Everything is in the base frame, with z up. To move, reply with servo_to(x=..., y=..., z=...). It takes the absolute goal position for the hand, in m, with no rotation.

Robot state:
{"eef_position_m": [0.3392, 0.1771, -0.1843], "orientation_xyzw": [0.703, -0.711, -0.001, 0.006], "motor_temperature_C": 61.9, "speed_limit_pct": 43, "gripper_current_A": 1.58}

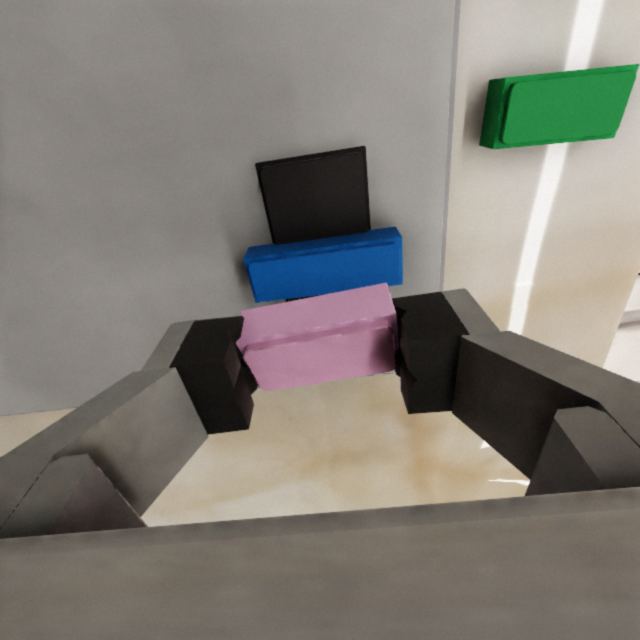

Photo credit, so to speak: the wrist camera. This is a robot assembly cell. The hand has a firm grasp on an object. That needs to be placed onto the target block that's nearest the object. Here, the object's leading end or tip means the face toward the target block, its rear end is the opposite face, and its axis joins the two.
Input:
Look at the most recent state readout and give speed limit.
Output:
43%
